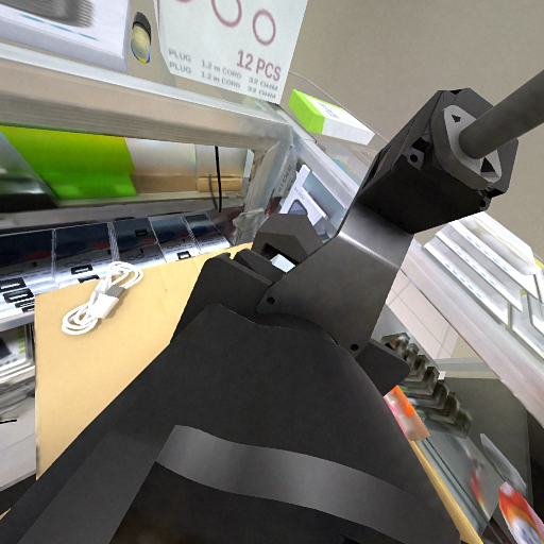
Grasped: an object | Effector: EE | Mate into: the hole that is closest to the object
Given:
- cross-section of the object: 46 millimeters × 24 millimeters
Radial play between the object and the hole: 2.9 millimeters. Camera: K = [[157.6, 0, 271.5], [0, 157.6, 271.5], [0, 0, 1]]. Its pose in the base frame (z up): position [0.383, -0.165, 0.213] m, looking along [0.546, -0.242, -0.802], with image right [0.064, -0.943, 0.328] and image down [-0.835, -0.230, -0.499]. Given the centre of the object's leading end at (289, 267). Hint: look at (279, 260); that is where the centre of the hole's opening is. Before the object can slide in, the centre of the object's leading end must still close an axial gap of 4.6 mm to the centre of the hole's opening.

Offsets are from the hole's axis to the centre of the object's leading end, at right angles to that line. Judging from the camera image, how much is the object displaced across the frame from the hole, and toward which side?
14.9 mm toward the right
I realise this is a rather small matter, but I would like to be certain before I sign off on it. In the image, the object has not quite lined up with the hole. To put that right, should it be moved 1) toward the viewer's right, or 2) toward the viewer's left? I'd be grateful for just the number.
2
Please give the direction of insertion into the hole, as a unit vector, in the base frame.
[0.94, -0.35, 0.00]
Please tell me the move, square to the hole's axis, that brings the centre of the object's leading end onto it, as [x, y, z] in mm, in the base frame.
[5.2, 13.6, -4.2]
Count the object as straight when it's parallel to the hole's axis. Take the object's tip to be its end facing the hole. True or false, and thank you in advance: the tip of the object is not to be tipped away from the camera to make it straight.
False
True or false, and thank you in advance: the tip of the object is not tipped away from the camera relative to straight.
True
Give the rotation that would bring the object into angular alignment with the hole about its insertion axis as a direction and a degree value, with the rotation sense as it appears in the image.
anticlockwise 13 deg
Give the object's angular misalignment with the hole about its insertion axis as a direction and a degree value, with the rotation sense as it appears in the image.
clockwise 13 deg
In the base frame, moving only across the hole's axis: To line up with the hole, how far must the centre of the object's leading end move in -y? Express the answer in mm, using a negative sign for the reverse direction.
-13.6
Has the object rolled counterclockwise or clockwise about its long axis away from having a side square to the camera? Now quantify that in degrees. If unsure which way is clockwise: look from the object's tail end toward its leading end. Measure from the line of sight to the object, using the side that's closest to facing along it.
Clockwise, 21 deg
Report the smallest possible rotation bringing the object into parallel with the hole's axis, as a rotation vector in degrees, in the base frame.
[3, 9, -2]
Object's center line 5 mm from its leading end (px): (288, 270)
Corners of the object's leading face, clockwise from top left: (270, 259), (279, 252), (309, 275), (298, 279)
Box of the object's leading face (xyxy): [270, 252, 309, 279]
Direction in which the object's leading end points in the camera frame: [0.42, -0.79, 0.45]
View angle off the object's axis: 59 deg
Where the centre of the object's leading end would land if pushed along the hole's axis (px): (290, 264)
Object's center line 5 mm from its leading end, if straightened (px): (288, 269)
